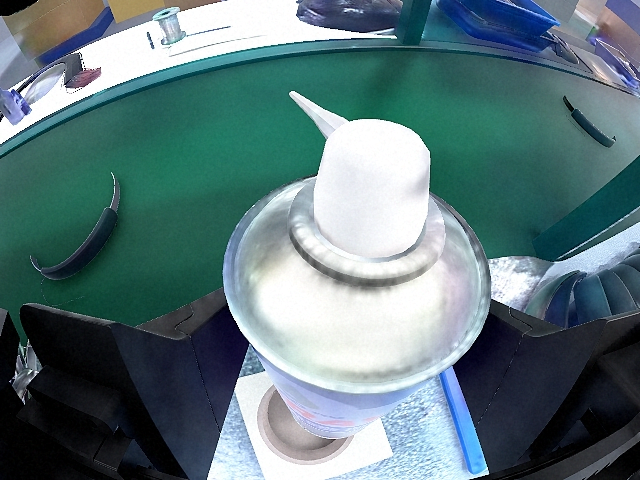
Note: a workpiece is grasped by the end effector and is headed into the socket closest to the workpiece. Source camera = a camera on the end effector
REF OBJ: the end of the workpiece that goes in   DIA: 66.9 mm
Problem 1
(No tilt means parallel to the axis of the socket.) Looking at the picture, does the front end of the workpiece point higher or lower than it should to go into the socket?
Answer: lower
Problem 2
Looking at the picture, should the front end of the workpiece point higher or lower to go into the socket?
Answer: higher
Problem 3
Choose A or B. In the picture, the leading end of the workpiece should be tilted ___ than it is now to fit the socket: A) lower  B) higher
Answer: B
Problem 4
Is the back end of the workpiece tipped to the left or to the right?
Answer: left
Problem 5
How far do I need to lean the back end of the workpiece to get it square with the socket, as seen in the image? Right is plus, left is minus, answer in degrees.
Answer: 2°
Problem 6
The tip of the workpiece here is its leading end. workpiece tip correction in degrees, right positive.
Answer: -2
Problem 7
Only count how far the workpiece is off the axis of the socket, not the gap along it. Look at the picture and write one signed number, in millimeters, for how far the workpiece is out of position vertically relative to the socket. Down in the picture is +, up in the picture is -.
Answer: -23 mm
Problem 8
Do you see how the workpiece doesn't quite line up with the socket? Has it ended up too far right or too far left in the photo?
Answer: It's ended up too far right.
